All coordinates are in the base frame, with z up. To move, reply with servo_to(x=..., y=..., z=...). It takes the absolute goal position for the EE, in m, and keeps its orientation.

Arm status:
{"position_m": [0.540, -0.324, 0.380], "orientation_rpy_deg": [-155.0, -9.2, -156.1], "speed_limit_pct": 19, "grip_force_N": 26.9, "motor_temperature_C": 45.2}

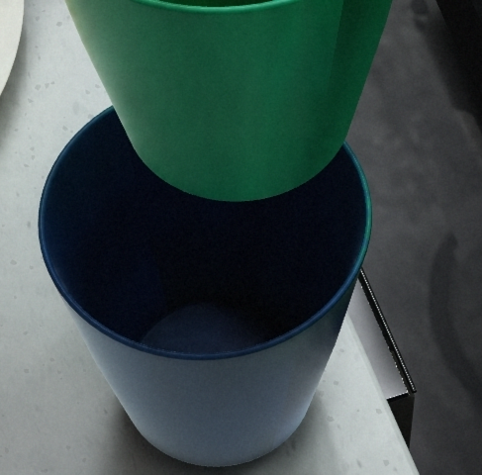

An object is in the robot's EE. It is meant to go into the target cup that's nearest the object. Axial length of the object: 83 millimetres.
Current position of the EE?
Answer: [0.540, -0.324, 0.380]
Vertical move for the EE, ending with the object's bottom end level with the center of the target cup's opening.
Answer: servo_to(x=0.540, y=-0.324, z=0.349)
